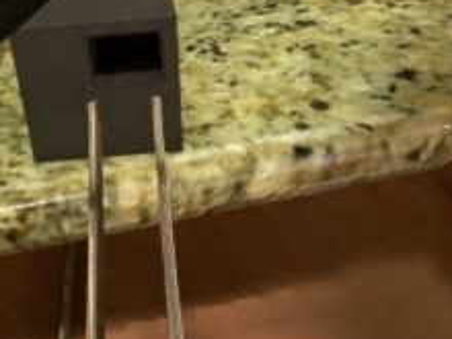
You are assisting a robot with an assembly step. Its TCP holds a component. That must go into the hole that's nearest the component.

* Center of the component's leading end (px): x=126, y=114
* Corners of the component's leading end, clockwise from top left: x=88, y=99, x=159, y=94, x=161, y=128, x=94, y=134
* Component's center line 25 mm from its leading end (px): x=128, y=169
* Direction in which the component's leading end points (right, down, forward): [-0.06, -0.70, 0.71]
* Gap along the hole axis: 31 mm
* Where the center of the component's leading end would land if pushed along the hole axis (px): x=124, y=74
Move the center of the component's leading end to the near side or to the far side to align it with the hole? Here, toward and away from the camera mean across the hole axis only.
Near side
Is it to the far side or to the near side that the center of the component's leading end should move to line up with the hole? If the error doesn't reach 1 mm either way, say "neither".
Near side
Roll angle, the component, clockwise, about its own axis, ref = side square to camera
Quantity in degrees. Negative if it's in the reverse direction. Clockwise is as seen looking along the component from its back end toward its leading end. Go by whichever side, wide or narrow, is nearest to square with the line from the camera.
-2.8
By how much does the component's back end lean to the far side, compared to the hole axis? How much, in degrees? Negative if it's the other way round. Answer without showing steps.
14.2
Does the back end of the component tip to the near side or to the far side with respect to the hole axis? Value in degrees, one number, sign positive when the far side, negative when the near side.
14.2
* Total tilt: 14.2°
